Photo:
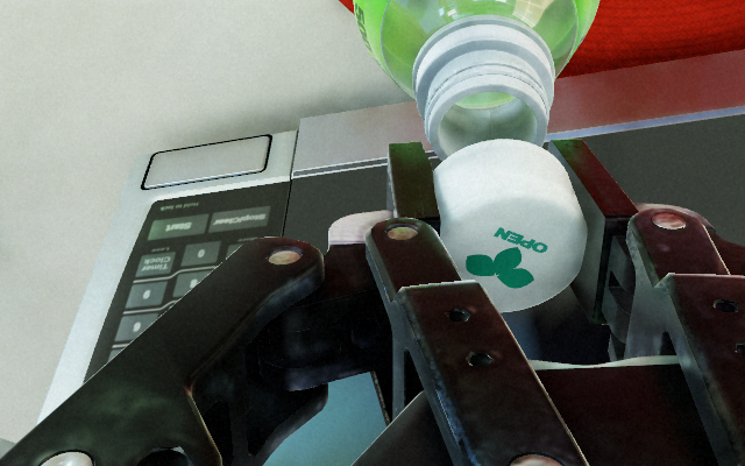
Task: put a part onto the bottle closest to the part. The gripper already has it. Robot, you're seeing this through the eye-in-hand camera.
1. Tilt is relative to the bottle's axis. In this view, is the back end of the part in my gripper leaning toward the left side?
No

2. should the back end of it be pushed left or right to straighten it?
left

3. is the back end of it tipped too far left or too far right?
right

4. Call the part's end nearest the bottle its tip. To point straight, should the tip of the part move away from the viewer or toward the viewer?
toward
